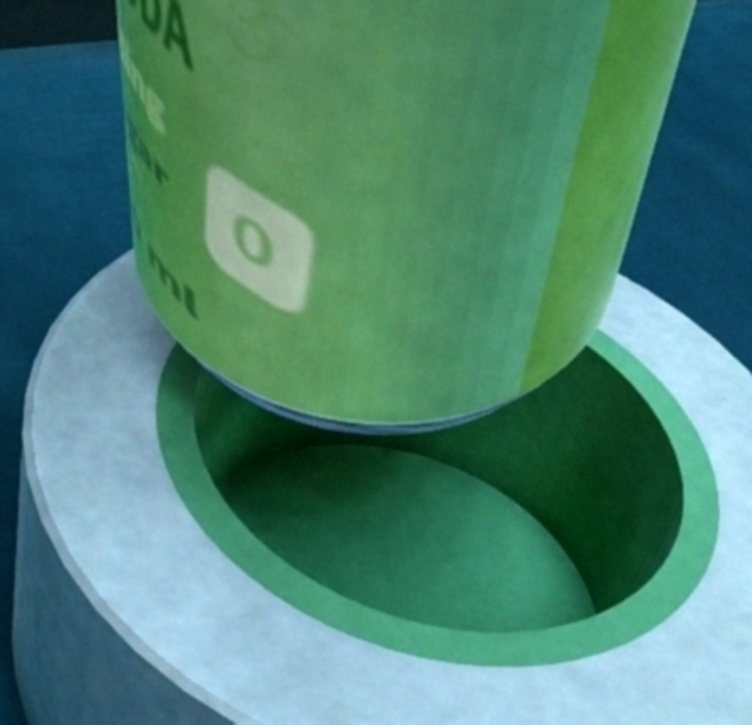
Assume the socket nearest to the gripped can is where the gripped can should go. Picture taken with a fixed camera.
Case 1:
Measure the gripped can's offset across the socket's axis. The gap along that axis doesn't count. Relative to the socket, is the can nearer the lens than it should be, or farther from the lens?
Farther

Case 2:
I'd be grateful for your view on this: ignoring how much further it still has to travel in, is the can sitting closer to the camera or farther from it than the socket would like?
farther

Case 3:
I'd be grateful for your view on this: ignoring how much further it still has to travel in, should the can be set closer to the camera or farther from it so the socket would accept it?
closer

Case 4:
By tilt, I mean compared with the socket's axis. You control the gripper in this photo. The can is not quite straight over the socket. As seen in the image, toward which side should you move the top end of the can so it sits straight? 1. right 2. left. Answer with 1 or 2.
1

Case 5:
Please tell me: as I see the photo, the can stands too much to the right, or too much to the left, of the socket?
Too much to the left

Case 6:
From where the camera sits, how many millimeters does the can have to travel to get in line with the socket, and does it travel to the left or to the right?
13.1 mm, to the right

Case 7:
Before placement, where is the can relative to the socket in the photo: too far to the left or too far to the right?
It's too far to the left.

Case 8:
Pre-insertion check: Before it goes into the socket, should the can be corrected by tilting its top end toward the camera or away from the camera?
Its top end should be tilted 8° away from the camera.
